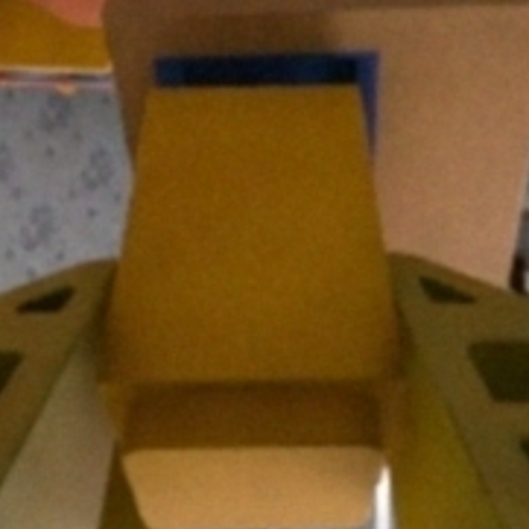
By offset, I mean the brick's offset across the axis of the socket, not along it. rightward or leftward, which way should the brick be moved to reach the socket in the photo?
rightward

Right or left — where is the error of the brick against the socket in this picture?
Left

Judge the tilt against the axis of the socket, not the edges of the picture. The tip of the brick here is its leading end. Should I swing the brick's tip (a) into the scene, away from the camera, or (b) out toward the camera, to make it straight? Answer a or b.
a

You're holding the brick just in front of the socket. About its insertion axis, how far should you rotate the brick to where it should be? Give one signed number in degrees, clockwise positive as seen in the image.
-2°

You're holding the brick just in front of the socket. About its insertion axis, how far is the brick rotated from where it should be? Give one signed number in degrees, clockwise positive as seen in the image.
+2°
